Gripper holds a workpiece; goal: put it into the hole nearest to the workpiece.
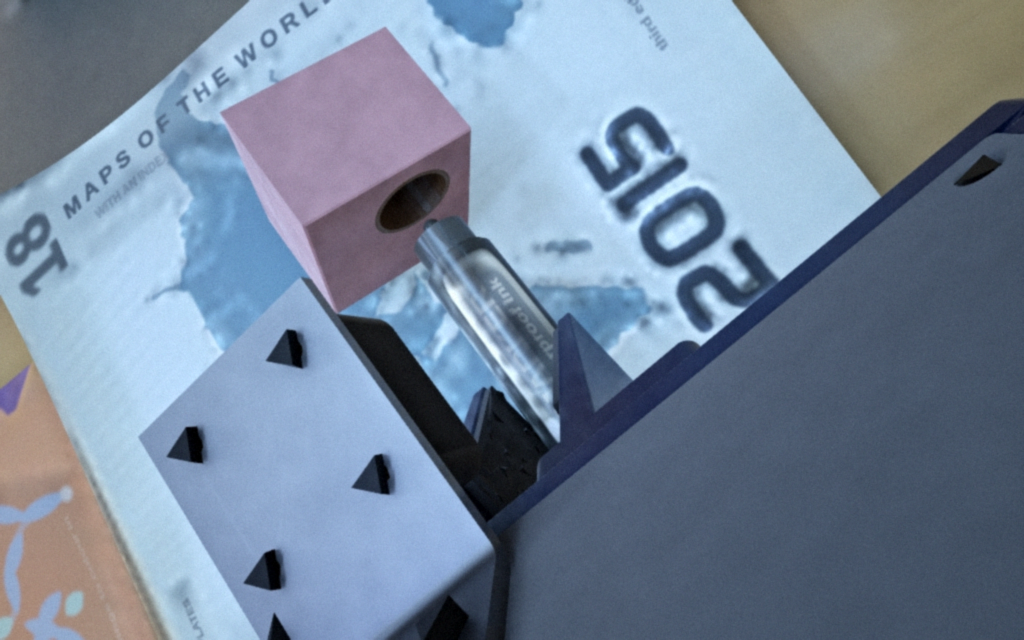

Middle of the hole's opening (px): (413,202)
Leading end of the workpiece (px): (427,221)
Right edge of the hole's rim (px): (444,177)
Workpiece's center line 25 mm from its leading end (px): (479,289)
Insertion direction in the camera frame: [-0.60, -0.76, 0.26]
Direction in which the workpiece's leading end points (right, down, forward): [-0.58, -0.75, 0.31]
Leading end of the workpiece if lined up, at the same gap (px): (427,220)
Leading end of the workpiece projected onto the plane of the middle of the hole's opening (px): (412,202)
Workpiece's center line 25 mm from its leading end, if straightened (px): (481,289)
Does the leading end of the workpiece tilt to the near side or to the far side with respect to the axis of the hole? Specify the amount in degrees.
3 deg to the far side
